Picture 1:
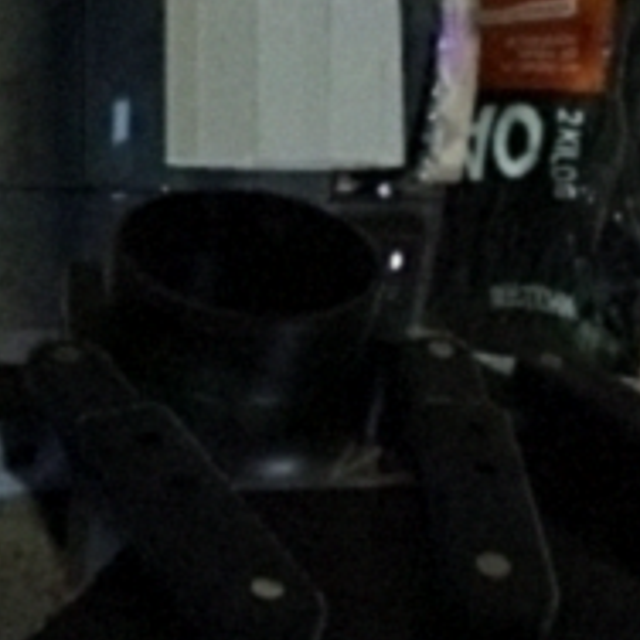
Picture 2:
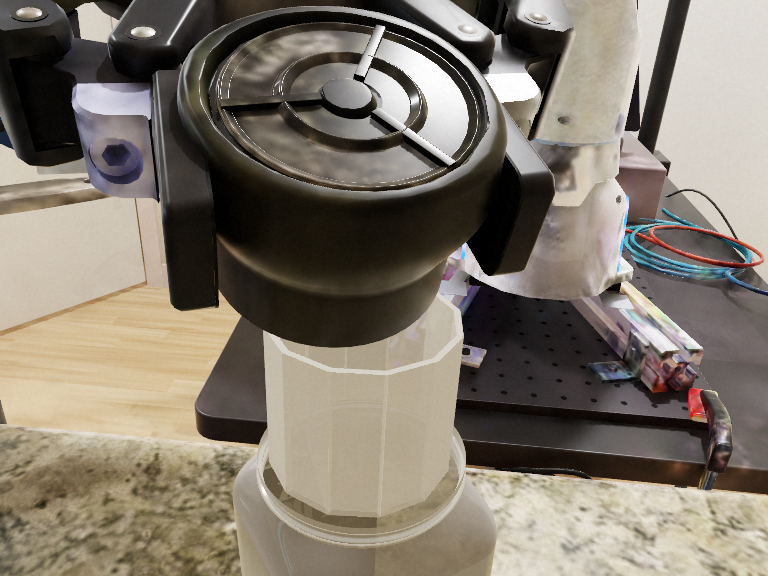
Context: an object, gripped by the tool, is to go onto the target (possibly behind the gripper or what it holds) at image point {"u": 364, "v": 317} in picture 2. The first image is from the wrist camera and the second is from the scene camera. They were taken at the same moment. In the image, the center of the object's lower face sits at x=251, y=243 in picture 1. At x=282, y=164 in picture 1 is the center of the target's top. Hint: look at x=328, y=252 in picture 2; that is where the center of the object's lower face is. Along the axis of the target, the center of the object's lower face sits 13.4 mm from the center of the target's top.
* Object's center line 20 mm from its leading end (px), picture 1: x=234, y=341
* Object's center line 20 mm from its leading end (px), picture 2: x=338, y=181
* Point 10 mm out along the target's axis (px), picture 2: x=365, y=274
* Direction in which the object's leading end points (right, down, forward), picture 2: [-0.15, 0.60, 0.79]
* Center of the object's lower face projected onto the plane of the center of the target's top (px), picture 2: x=327, y=310
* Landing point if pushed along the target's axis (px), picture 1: x=252, y=162
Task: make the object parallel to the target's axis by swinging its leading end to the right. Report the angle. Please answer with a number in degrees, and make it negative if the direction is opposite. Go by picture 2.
+6
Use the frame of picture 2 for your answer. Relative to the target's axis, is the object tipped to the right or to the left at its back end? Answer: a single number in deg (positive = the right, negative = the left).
+6
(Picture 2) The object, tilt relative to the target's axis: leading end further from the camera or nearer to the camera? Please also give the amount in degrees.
25° further
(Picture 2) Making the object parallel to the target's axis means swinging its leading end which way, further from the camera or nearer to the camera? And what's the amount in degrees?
25° nearer
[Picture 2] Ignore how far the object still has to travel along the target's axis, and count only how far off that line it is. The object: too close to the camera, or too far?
Too far
